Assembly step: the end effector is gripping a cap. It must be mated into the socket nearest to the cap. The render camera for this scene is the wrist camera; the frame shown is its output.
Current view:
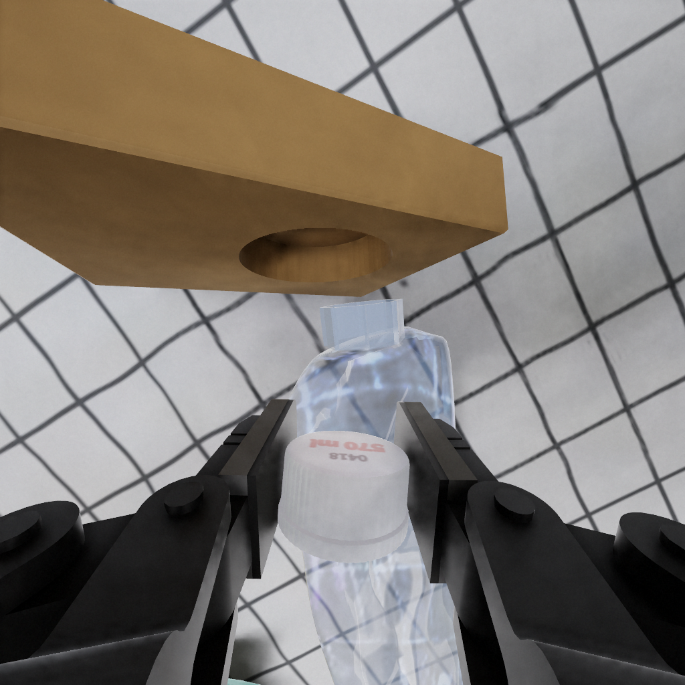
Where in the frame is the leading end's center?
(347, 447)
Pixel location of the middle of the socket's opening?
(317, 262)
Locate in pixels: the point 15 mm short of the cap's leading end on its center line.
(342, 507)
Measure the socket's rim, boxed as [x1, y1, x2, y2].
[239, 228, 391, 282]
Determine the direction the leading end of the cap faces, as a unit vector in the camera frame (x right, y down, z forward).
[0.08, -1.00, 0.03]
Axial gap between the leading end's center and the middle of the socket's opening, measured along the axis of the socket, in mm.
43.9 mm
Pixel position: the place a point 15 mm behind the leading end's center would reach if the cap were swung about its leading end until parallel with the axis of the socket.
(350, 508)
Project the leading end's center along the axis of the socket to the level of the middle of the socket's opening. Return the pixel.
(338, 277)
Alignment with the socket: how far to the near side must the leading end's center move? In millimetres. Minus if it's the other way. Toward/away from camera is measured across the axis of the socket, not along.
11.7
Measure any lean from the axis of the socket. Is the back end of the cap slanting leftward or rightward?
It slants leftward.
